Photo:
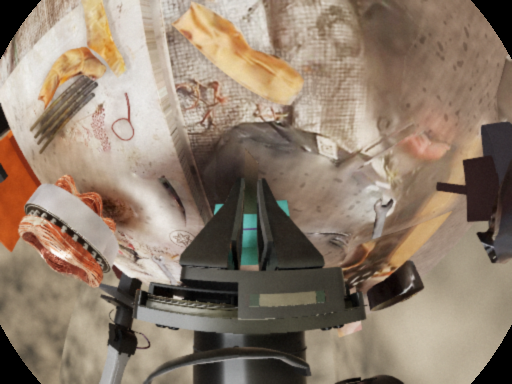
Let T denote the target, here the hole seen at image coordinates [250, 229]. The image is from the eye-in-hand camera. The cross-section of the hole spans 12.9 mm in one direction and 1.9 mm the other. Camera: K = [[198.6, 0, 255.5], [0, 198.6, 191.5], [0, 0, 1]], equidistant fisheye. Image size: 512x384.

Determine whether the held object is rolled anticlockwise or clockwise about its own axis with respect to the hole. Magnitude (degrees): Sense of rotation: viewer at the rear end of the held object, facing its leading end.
1° anticlockwise
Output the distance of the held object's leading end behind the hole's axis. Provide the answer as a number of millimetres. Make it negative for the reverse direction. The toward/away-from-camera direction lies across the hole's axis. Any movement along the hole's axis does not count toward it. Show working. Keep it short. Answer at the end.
Leading end at (249, 213), hole at (250, 229)
Gap along the axis ≈ 10.1 mm
Pushed straight in, it lands at (250, 221)
Its miss has a component of 7.7 px away from the viewer
Scale that way ≈ 0.87 px/mm
Offset = 7.7 / 0.87 = 8.9 mm
Answer: 8.9
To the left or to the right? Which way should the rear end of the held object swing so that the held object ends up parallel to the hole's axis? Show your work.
Leading end at (249, 213)
50 mm back along its center line: (250, 167)
If it were straight, that would be at (242, 166)
The difference has a component of 7.5 px to the right
At about 1.42 px/mm, that's 7.5 / 1.42 = 5.3 mm
Its rear end leans asin(5.3 / 50) = 6° that way, so its leading end points to the left
Answer: left
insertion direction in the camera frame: [0.08, 0.73, 0.67]
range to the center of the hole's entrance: 17.6 cm
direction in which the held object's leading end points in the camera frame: [-0.03, 0.73, 0.68]
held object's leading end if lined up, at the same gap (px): (249, 221)
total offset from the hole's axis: 9.0 mm
